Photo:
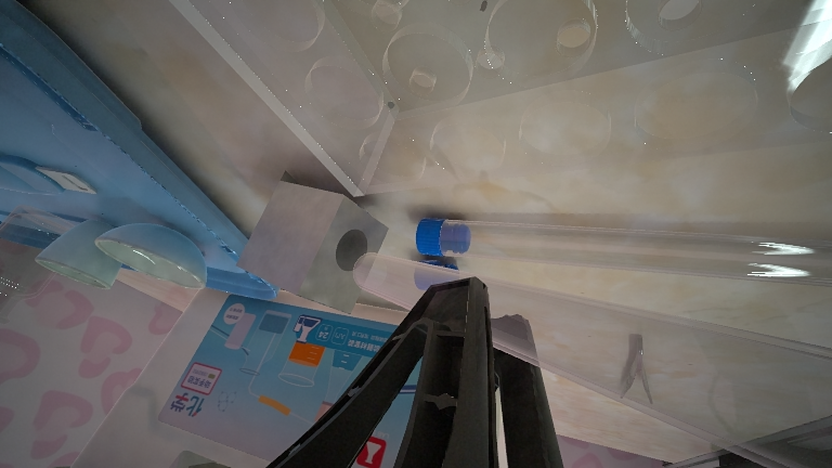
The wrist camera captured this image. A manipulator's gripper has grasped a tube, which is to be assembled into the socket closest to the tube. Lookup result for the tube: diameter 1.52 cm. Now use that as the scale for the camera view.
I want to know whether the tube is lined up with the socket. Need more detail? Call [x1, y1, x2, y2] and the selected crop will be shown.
[260, 170, 490, 400]
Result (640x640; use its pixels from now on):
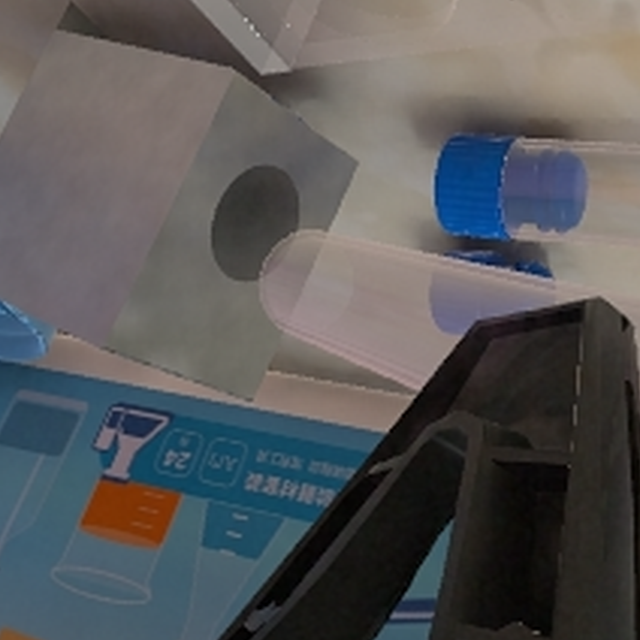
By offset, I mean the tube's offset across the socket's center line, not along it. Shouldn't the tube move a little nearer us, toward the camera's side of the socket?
Yes
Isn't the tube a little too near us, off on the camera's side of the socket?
No
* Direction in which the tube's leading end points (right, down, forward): [-0.47, -0.03, 0.88]
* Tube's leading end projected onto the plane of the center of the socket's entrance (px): [276, 270]
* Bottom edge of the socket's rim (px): [236, 280]
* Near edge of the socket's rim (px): [216, 208]
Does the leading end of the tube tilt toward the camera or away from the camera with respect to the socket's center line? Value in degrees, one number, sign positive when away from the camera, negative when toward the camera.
27.6
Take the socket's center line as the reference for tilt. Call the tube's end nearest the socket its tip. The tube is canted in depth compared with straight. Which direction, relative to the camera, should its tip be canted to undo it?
Toward the camera
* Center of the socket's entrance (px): [257, 223]
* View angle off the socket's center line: 46.5 deg
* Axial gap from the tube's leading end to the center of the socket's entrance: 7 mm
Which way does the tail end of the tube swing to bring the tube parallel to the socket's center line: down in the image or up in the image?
Down
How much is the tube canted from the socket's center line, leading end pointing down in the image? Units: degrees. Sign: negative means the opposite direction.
1.5
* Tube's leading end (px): [310, 283]
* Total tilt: 27.6 deg
